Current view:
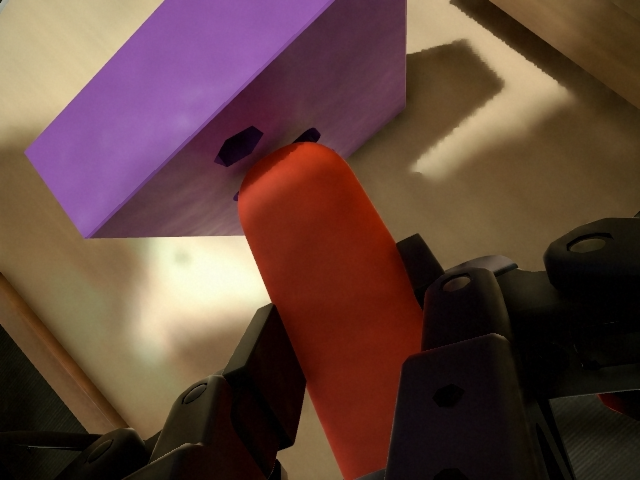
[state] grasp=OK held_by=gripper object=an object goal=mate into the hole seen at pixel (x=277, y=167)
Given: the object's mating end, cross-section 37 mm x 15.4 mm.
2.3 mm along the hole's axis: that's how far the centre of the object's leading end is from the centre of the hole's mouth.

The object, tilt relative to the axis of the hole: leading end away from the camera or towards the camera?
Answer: away
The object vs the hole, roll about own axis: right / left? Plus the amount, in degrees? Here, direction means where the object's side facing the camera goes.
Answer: right, 4 degrees
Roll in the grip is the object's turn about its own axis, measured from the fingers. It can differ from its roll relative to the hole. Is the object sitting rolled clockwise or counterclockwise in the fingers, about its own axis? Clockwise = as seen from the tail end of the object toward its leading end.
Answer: clockwise
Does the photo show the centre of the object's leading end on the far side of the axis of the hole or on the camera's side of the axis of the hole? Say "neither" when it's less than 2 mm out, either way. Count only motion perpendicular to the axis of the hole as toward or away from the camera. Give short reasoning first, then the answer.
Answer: Leading end at (276,157), hole at (277,167)
Gap along the axis ≈ 2.3 mm
Pushed straight in, it lands at (272,152)
Its miss has a component of 14.9 px towards the camera
Scale that way ≈ 1.05 px/mm
Offset = 14.9 / 1.05 = 14.2 mm
Answer: camera's side
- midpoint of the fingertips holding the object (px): (351,299)
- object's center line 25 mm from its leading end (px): (310,225)
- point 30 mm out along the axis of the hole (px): (329,232)
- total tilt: 12 degrees
